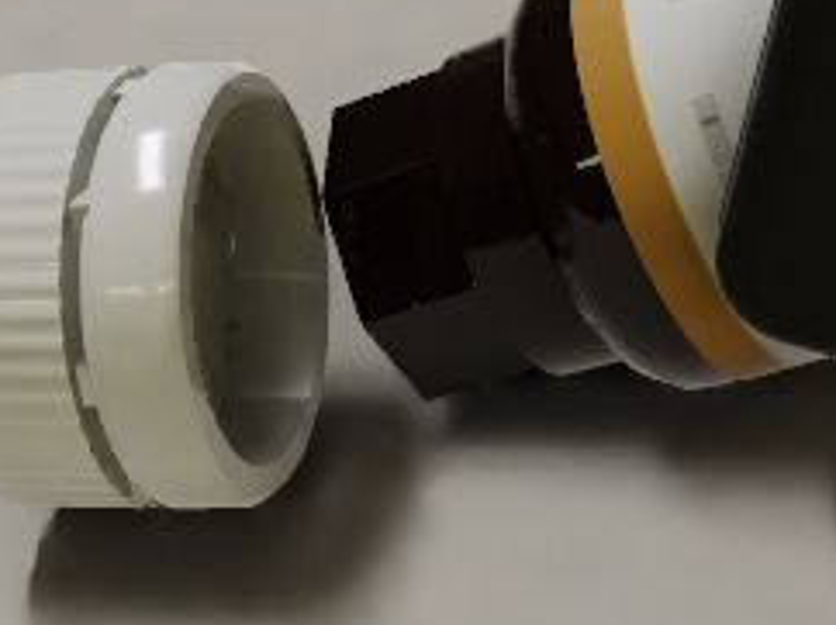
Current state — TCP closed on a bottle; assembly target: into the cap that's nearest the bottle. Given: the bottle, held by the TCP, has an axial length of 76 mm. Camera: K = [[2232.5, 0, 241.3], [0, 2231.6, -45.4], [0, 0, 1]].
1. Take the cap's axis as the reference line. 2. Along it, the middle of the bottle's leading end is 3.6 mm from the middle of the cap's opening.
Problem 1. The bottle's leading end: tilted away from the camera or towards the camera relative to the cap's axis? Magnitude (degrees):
7° away
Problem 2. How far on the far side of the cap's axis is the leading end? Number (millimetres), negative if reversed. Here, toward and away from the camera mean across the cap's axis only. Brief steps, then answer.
Leading end at (402, 248), cap at (260, 281)
Gap along the axis ≈ 3.6 mm
Pushed straight in, it lands at (342, 250)
Its miss has a component of 82.8 px away from the camera
Scale that way ≈ 6.35 px/mm
Offset = 82.8 / 6.35 = 13.0 mm
Answer: 13.0
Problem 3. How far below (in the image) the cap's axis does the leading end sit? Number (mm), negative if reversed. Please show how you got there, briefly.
Leading end at (402, 248), cap at (260, 281)
Gap along the axis ≈ 3.6 mm
Pushed straight in, it lands at (342, 250)
Its miss has a component of 28.2 px up in the image
Scale that way ≈ 18.74 px/mm
Offset = 28.2 / 18.74 = 1.5 mm
Answer: -1.5
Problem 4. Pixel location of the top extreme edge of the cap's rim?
(254, 98)
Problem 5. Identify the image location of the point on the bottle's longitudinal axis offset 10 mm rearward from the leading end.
(563, 194)
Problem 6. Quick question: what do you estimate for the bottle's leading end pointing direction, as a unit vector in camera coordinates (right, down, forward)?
[-0.84, 0.35, 0.42]
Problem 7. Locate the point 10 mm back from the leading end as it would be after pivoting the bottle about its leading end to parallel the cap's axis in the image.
(578, 243)
